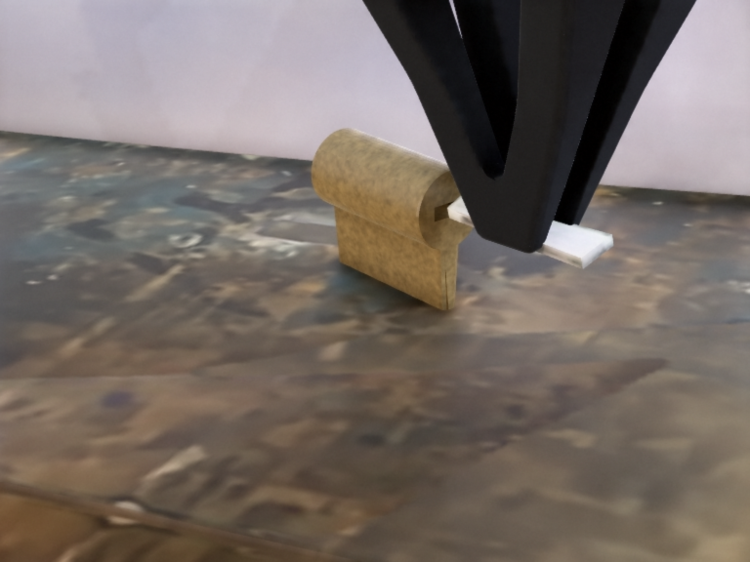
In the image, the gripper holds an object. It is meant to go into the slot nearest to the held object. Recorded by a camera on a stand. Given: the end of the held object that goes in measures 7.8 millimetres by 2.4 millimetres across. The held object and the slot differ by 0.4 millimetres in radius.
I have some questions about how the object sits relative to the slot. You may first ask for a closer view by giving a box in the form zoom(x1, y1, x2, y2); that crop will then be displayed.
zoom(400, 160, 500, 260)
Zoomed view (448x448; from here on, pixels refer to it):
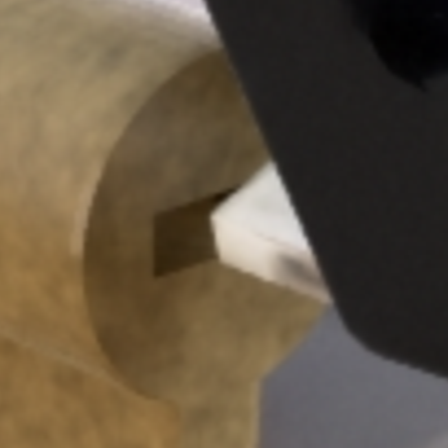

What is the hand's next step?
Tilt the object's rear end 3 degrees down in the image and 2 degrees toward the camera, pivoting on its leading end. Roll it 12 degrees clockwise, as seen from its rear end. Move the object 1.1 mm down in the image and 1.3 mm away from the camera. Then push it straight in.

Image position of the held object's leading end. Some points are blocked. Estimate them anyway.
[241, 203]

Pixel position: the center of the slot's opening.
[224, 223]

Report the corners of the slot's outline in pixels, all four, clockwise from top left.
[152, 214], [295, 168], [295, 232], [152, 279]

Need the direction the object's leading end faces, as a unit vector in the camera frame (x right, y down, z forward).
[-0.67, -0.26, 0.69]

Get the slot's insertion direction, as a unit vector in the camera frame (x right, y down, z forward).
[-0.63, -0.30, 0.72]

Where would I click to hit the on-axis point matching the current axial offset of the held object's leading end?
[250, 234]

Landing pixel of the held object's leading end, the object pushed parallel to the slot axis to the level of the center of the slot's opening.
[215, 192]
